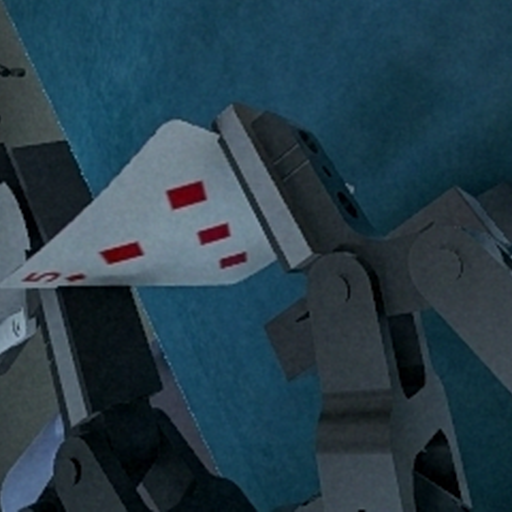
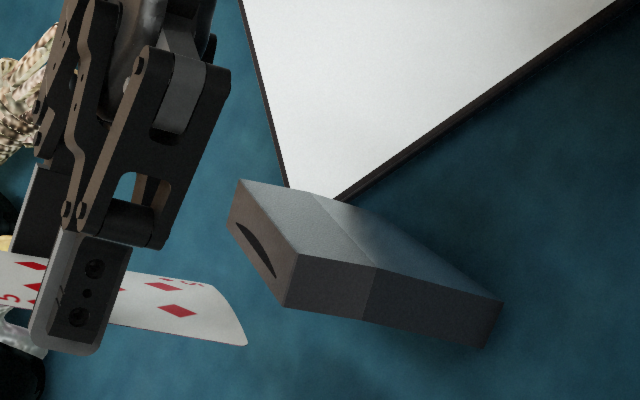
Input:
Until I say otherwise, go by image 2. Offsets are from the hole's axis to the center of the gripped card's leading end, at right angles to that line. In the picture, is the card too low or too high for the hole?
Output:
It's too low in the picture.

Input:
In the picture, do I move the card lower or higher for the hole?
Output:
Move it higher in the picture.

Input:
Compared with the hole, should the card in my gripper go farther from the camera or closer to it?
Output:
It should go farther from the camera.
